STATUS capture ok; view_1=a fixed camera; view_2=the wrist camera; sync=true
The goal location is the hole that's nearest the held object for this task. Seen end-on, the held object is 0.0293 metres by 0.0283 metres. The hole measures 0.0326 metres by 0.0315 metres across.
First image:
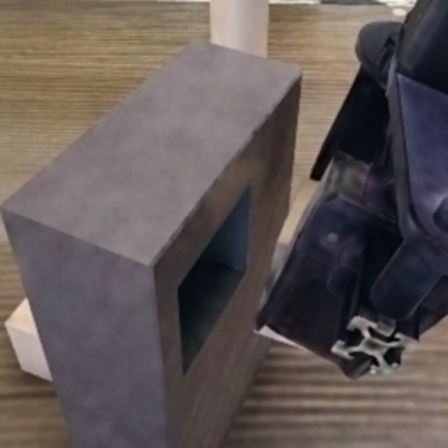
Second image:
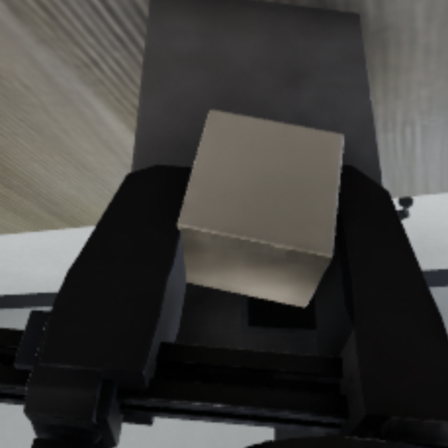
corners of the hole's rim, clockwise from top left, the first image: x=250, y=183, x=246, y=271, x=183, y=377, x=177, y=288
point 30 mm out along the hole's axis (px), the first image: x=342, y=327
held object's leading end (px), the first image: x=279, y=250
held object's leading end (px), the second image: x=253, y=239
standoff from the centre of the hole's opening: 8.5 mm
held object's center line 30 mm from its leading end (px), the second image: x=266, y=177
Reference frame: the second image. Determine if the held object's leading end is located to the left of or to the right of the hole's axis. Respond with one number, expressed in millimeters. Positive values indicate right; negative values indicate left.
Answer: -16.5
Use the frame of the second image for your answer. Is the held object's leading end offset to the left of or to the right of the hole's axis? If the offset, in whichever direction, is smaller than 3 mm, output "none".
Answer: left
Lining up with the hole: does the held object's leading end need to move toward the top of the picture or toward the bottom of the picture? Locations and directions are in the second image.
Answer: down
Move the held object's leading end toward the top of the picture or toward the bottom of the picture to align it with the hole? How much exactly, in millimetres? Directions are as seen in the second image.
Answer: down, 3.5 mm
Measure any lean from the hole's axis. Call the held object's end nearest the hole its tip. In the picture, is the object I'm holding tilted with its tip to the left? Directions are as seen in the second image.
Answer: No
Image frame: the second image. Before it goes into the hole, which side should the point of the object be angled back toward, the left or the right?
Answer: It should be angled back toward the left.
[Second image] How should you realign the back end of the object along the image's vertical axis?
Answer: Tilt it down
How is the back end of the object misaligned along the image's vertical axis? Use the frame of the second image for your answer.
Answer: Tilted up
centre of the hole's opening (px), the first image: x=217, y=278
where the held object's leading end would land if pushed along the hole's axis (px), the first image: x=248, y=238
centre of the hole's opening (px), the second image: x=309, y=265
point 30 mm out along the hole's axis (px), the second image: x=352, y=227
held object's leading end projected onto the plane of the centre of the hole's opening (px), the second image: x=246, y=249
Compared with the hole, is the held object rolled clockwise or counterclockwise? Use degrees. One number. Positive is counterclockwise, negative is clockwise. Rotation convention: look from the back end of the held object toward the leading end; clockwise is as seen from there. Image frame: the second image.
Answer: -11.2
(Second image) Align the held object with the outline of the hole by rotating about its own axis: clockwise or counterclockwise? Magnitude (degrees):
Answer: counterclockwise, 11.2°
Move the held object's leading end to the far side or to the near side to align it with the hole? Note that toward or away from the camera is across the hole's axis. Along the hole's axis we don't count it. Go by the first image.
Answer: near side
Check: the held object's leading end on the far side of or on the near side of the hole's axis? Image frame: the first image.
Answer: far side
